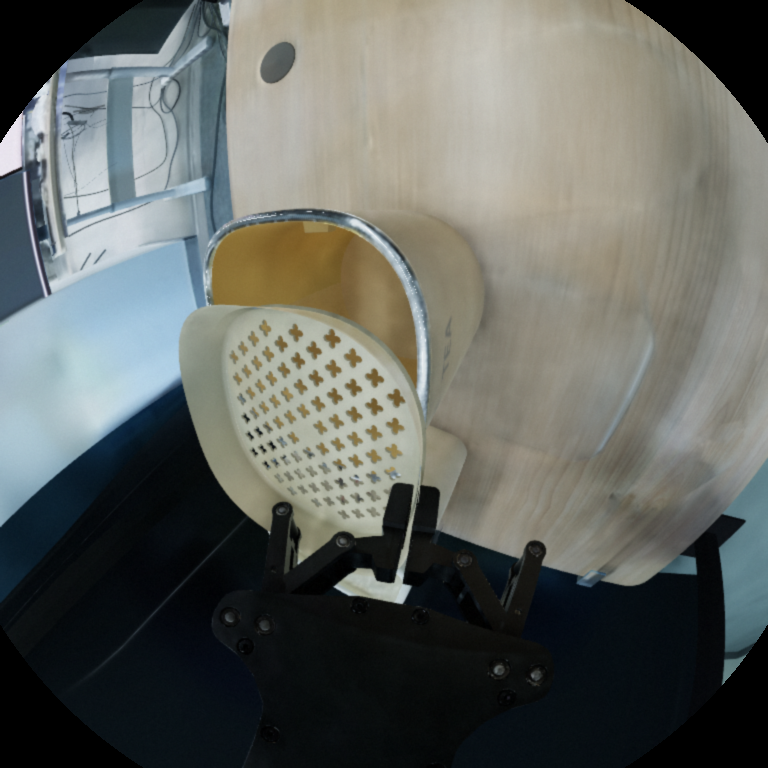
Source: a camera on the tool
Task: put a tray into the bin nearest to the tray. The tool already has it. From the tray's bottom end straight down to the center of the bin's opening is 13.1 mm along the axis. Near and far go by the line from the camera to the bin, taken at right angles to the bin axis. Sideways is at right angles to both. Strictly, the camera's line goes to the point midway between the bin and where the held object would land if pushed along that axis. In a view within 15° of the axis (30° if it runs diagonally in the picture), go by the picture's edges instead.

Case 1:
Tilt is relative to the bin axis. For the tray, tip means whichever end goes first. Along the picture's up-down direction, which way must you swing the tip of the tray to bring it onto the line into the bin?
Upward

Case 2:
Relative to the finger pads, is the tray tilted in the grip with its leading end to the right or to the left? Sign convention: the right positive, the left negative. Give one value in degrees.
14

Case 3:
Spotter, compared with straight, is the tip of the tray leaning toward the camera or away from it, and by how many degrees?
Away from the camera, 8°

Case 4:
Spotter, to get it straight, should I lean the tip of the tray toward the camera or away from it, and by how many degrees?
Toward the camera, 8°

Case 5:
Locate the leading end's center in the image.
(308, 431)

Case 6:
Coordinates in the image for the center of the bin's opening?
(290, 362)

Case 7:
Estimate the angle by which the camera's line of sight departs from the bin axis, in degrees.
55

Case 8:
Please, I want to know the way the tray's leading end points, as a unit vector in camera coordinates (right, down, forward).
[0.43, -0.39, 0.81]

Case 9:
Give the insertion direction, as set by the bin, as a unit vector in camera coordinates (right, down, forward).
[0.48, -0.50, 0.72]

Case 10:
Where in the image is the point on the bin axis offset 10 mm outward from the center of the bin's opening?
(276, 372)

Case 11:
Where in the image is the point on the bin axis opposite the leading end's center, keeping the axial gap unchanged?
(271, 375)

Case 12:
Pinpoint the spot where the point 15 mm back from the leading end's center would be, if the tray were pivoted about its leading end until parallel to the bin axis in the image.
(288, 450)

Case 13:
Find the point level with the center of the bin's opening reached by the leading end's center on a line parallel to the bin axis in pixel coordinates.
(323, 416)
